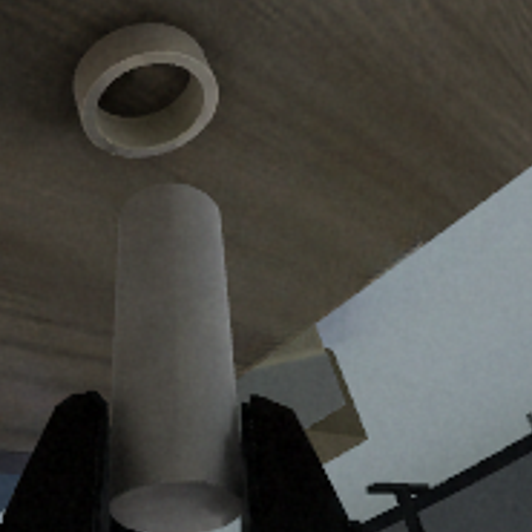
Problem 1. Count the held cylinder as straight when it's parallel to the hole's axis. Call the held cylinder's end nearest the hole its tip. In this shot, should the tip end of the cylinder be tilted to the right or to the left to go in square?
It should be tilted to the left.
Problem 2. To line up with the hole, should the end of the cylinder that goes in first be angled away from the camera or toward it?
toward
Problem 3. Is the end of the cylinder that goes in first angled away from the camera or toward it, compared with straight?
away
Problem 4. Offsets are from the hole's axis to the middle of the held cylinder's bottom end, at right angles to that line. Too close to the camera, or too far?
Too far.
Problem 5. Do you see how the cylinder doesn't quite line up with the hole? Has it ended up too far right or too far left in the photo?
It's ended up too far left.
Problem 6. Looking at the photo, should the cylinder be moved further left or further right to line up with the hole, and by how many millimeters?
Further right, 5.3 mm
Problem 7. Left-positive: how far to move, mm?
-5.3 mm
